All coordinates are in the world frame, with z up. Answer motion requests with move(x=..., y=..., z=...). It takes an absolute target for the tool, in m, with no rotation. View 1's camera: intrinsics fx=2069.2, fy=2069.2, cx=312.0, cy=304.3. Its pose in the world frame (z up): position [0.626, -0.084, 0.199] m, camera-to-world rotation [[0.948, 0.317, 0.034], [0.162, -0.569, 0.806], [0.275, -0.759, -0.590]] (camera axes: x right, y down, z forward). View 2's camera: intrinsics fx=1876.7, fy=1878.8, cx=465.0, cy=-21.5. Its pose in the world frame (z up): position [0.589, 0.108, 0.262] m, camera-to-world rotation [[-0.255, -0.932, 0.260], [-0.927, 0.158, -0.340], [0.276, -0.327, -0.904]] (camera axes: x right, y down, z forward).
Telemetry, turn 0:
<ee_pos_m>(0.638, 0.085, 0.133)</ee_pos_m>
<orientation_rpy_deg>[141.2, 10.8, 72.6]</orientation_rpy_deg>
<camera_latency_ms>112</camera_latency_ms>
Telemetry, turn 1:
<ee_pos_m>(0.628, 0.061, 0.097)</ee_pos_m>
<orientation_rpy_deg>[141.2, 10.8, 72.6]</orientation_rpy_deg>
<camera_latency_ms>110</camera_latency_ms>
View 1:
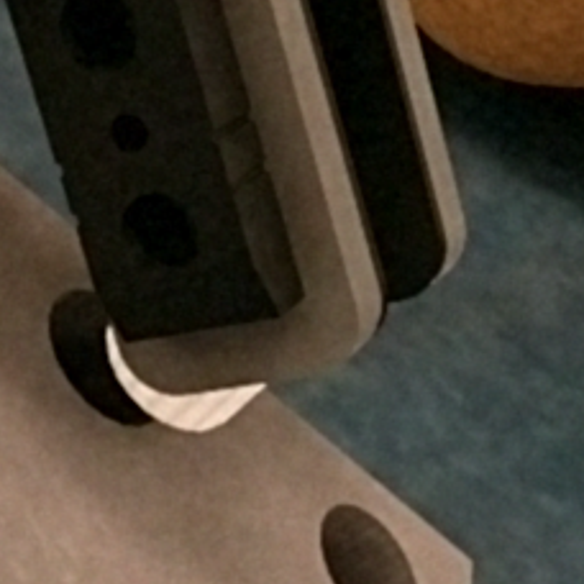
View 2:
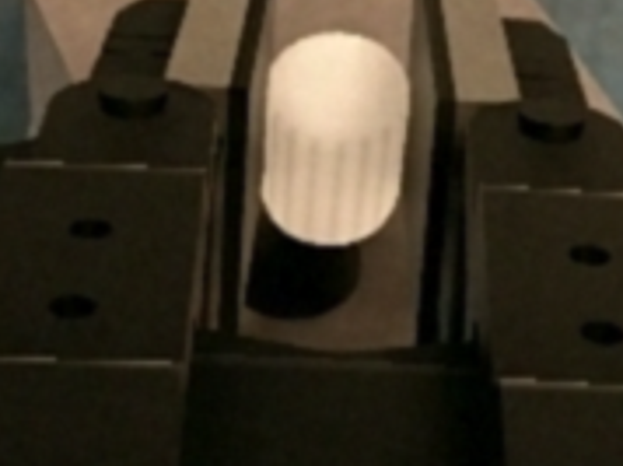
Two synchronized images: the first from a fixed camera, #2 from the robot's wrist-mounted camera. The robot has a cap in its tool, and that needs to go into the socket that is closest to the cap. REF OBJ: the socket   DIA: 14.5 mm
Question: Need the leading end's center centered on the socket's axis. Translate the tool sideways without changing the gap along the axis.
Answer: move(x=0.626, y=0.066, z=0.098)

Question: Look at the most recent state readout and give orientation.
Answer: [141.2, 10.8, 72.6]

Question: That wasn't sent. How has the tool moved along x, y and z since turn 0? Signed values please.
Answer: (-0.010, -0.024, -0.036)

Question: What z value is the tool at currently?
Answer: 0.097 m
